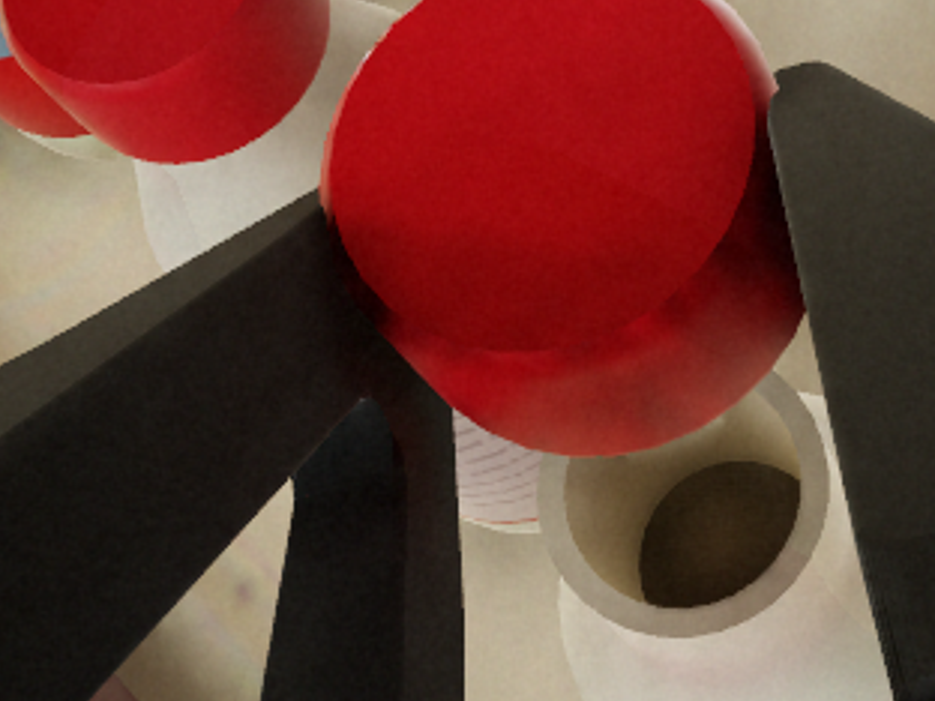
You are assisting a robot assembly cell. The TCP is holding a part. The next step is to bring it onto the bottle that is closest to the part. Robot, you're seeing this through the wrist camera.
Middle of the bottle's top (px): (681, 485)
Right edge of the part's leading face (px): (824, 228)
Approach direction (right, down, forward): [0.15, 0.39, 0.91]
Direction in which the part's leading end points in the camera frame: [0.19, 0.42, 0.89]
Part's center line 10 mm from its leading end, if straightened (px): (568, 180)
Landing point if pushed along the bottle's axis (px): (695, 392)
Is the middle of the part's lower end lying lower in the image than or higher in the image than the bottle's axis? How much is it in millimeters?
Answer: Higher, 6.7 mm
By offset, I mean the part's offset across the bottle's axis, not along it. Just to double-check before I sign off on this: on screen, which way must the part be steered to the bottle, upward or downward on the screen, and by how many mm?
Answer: Downward, 6.7 mm
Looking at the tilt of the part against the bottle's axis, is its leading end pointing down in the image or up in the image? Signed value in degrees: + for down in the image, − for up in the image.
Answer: 1.9
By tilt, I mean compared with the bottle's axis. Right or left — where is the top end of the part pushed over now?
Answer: It is pushed over to the left.
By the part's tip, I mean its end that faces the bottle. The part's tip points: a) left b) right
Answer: b
